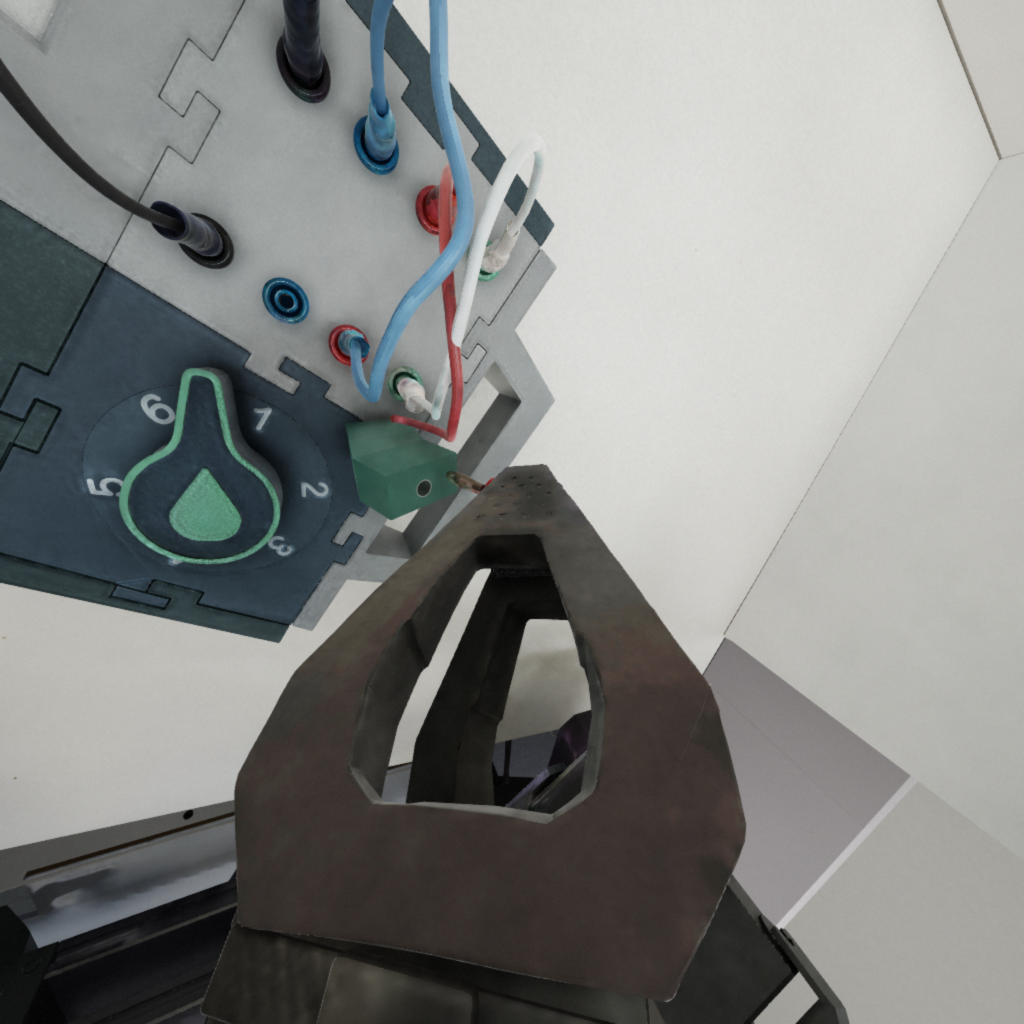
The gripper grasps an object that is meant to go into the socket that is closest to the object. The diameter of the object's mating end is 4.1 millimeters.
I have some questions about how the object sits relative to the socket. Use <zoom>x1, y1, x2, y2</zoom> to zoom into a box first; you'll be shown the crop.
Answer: <zoom>380, 440, 480, 540</zoom>
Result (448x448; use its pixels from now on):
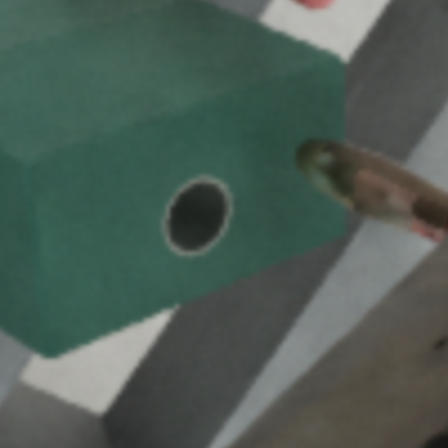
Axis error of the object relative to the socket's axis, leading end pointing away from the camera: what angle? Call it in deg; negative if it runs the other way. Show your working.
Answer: If it were straight, the object would be seen about 47° from end-on
It's seen about 46° from end-on
Its tail end leans 47 - 46 = 1° nearer to the camera, so its leading end points further from the camera
So: 1
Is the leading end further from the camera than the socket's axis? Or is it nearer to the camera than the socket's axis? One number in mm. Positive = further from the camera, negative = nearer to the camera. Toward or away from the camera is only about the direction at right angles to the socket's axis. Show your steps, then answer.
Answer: Leading end at (307, 155), socket at (197, 216)
Gap along the axis ≈ 2.4 mm
Pushed straight in, it lands at (284, 145)
Its miss has a component of 46.2 px further from the camera
Scale that way ≈ 10.62 px/mm
Offset = 46.2 / 10.62 = 4.4 mm
So: 4.4
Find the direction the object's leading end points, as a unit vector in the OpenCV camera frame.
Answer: [-0.76, -0.37, 0.54]
